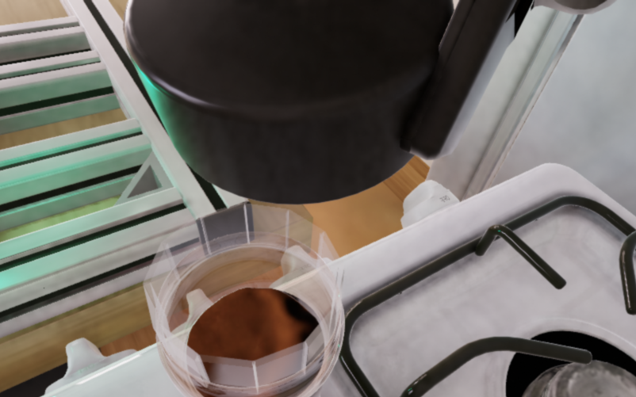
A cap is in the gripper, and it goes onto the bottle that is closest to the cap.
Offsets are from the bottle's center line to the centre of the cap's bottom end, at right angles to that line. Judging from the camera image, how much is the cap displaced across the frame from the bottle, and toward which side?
11.8 mm toward the right

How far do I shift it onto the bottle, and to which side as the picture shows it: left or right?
11.8 mm to the left

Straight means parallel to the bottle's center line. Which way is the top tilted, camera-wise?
Toward the camera.

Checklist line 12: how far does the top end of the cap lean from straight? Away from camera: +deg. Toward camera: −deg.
-8°

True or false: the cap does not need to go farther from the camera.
True

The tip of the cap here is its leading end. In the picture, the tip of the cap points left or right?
right
